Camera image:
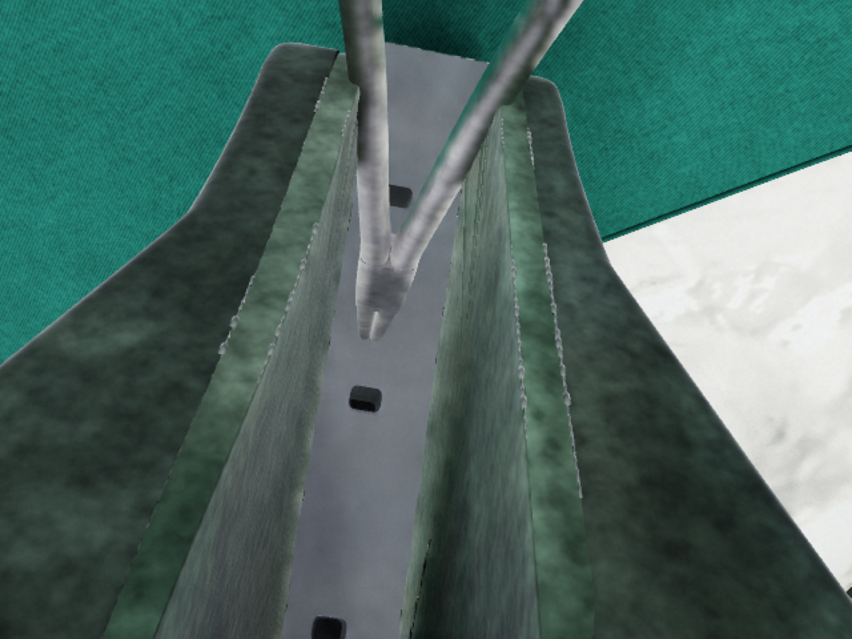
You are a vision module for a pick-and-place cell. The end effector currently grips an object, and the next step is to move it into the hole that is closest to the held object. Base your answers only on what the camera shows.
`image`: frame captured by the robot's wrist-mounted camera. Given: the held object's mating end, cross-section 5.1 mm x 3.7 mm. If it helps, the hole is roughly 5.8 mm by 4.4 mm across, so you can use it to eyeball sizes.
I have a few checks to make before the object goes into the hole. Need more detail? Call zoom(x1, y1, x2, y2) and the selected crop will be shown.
zoom(270, 240, 480, 450)
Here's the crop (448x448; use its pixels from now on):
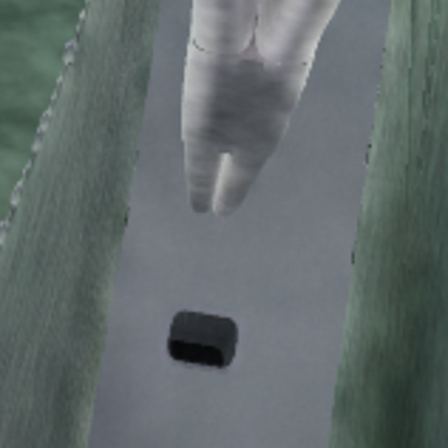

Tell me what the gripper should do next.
Shift the object 2 mm to the right and 4 mm toward the bottom of the picture. Then push it straight in.
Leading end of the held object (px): (212, 203)
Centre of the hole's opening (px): (202, 338)
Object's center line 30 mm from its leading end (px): (246, 69)
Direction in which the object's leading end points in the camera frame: [-0.12, 0.28, 0.95]
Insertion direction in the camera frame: [-0.15, 0.28, 0.95]

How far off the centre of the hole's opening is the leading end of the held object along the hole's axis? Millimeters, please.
Unclear from nearly end-on: probably 20 to 39 mm. A side view would settle it.
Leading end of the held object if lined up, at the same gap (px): (237, 260)
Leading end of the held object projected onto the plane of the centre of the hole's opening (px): (181, 289)
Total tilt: 2 degrees
